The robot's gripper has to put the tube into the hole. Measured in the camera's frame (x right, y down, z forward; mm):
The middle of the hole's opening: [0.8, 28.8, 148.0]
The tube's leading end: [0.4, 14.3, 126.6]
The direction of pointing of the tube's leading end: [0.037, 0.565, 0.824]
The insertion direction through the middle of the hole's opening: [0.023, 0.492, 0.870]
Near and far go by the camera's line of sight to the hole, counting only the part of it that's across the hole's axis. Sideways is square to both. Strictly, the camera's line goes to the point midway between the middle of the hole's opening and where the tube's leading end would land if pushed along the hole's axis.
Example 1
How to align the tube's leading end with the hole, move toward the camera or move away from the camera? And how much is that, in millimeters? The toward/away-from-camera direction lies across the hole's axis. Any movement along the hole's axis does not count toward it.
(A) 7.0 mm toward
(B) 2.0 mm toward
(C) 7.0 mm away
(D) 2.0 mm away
B

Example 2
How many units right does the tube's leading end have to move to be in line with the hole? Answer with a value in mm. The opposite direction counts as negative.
-0.3

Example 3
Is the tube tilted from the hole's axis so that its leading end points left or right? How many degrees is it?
1 degree right

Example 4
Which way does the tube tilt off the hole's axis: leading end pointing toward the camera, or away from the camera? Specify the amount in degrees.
5 degrees toward
